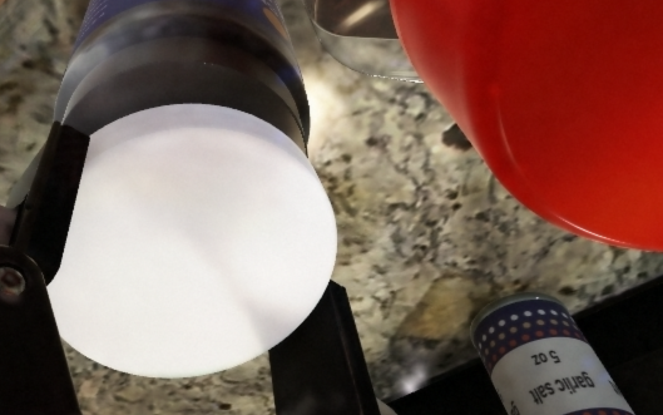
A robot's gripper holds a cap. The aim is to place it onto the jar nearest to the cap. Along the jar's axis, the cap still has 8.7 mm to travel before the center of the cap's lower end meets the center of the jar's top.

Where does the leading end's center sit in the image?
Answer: (182, 236)
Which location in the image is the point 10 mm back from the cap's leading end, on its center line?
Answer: (187, 264)
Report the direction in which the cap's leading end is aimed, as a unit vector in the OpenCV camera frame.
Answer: [-0.10, -0.44, 0.89]
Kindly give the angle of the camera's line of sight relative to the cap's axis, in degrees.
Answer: 36°
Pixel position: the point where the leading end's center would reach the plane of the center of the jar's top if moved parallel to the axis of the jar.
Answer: (182, 210)
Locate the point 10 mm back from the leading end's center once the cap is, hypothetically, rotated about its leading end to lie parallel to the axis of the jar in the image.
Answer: (183, 269)
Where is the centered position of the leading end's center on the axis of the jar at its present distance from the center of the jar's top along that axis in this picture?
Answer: (181, 199)
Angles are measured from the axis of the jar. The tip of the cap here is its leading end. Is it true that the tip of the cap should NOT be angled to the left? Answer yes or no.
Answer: yes
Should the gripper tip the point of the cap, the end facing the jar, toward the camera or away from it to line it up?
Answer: Toward the camera
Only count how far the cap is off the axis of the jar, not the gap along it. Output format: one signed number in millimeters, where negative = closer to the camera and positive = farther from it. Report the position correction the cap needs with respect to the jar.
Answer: -10.9
